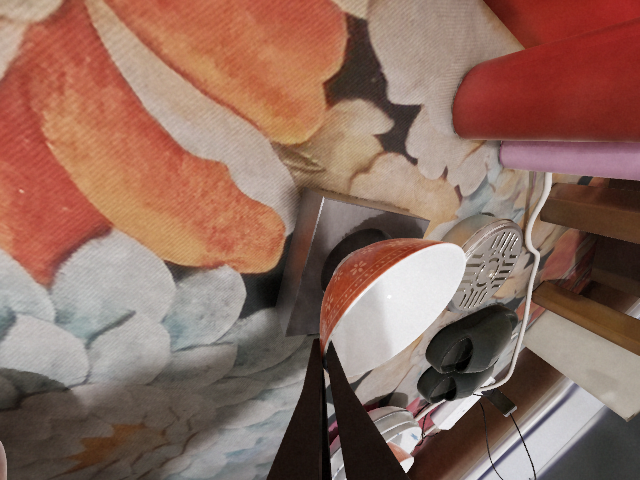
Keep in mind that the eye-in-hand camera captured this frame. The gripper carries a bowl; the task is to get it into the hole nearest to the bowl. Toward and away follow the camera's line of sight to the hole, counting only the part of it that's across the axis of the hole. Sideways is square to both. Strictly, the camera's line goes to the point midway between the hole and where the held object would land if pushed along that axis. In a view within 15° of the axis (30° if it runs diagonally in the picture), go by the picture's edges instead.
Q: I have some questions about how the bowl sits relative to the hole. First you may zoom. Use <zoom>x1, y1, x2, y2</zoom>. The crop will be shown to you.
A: <zoom>280, 180, 460, 360</zoom>
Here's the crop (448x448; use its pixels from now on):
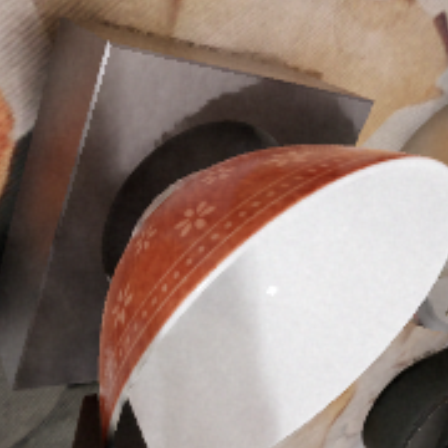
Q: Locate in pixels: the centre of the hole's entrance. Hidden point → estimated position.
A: (202, 223)
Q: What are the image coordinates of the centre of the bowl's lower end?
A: (189, 227)
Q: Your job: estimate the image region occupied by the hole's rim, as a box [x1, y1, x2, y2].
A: [101, 121, 290, 312]
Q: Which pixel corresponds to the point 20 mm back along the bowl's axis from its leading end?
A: (228, 269)
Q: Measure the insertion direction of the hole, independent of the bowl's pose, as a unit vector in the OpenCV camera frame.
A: [-0.39, -0.39, 0.83]
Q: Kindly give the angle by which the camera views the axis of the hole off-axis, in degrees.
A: 47
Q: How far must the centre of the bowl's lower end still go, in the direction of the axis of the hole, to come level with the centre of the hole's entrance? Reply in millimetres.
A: 5 mm
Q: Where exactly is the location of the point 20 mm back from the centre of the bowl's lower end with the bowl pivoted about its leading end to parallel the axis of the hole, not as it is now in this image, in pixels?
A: (226, 263)
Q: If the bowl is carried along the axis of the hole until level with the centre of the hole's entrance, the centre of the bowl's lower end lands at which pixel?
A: (182, 220)
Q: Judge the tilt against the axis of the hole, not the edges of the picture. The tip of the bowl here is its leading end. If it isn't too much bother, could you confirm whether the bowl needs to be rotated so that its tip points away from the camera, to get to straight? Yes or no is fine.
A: Yes
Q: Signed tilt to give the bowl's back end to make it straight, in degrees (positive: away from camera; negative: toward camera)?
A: -9°
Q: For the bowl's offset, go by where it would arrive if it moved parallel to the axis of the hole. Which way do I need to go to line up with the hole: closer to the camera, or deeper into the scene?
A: Deeper into the scene.
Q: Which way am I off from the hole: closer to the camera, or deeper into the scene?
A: Closer to the camera.
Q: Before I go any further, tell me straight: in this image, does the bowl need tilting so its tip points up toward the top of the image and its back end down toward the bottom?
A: No
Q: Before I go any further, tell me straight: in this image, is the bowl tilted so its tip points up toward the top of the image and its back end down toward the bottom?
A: Yes
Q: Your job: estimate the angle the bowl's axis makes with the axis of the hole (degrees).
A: 10
